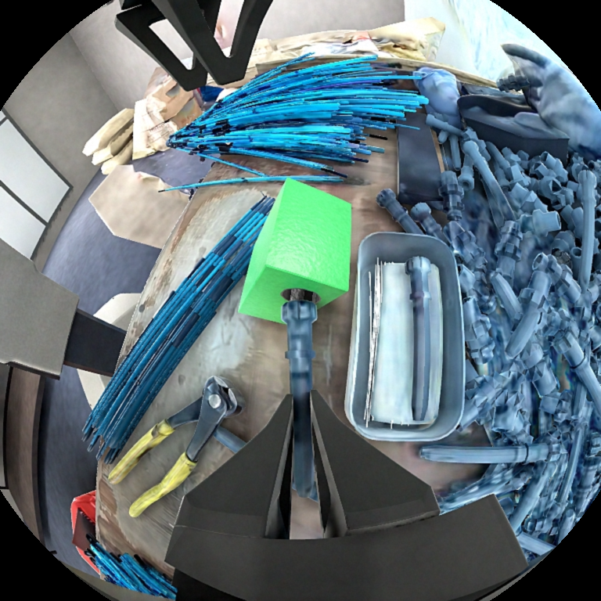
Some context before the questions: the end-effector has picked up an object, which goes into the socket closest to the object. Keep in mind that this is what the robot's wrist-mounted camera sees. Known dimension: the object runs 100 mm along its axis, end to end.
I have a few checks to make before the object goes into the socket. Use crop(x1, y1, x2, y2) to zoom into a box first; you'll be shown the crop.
crop(210, 270, 400, 460)
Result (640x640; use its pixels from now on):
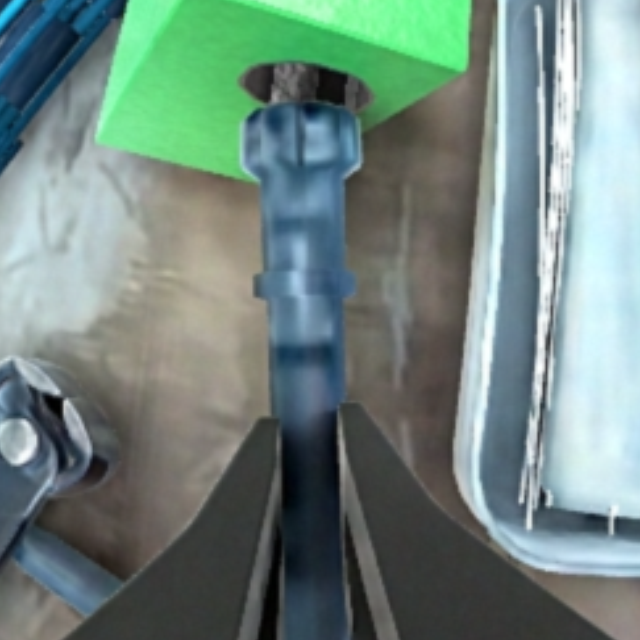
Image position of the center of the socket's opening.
(306,90)
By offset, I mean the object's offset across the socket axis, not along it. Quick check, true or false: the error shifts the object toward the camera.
False
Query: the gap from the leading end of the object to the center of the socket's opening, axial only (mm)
2.2
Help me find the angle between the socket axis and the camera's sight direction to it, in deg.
68
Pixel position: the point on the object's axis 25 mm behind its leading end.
(304,281)
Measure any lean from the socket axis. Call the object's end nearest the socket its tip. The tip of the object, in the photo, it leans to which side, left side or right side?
left
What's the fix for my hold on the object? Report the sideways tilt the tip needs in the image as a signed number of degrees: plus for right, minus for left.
9°
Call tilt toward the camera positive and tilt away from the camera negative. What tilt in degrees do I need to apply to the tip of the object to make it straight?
-5°
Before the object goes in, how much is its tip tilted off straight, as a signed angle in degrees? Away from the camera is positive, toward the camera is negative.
-5°
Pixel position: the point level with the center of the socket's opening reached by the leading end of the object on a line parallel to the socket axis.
(301,100)
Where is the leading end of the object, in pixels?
(299,113)
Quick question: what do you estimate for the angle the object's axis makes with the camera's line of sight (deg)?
75
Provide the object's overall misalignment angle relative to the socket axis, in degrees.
11
